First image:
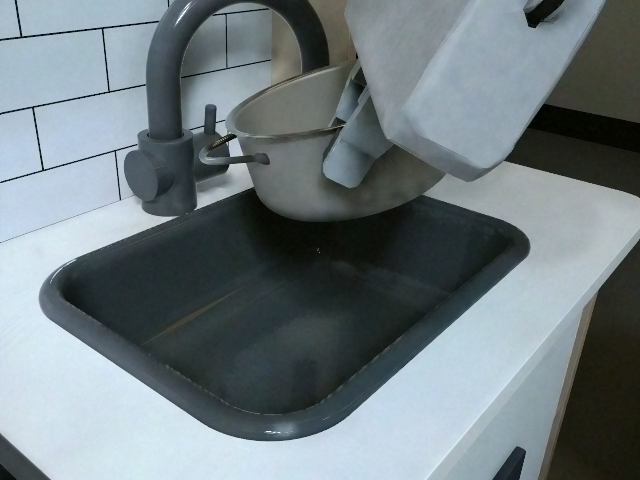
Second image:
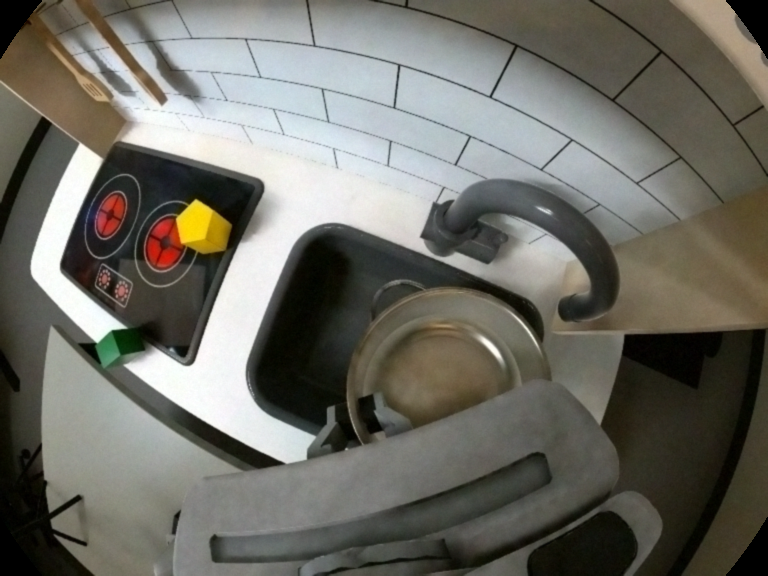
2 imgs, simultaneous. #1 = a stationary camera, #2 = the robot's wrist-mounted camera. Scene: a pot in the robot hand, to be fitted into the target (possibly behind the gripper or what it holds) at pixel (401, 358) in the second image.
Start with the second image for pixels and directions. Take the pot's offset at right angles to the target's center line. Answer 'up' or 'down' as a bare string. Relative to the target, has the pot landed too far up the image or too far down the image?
down

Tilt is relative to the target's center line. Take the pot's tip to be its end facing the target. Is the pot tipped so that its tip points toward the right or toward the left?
Its tip points toward the right.

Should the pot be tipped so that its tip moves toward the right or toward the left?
Its tip should move toward the left.

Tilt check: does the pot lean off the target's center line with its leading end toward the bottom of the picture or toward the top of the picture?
down
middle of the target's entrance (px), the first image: (303, 253)
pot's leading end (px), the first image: (359, 181)
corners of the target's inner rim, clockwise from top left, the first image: (30, 278), (315, 163), (528, 232), (278, 439)
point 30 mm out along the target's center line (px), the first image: (305, 203)
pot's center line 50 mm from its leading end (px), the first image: (338, 94)
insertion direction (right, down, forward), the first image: [-0.04, 0.89, 0.46]
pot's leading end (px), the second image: (442, 392)
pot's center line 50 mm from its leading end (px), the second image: (454, 386)
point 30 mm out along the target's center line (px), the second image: (405, 362)
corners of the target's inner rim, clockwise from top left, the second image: (314, 219), (545, 312), (481, 479), (244, 394)
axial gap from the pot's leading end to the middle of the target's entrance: 36.3 mm
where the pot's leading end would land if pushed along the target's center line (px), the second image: (433, 384)
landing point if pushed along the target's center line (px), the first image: (355, 239)

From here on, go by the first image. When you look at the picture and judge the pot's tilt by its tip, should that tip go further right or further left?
The tip should go further left.

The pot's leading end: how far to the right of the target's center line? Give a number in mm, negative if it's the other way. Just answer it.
28.9

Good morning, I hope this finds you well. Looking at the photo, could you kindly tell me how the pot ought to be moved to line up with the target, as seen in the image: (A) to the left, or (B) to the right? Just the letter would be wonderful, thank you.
A

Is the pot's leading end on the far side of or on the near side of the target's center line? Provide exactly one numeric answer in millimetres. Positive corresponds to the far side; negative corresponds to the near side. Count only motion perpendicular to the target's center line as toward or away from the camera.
19.8

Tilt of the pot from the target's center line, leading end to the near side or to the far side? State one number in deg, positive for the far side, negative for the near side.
1
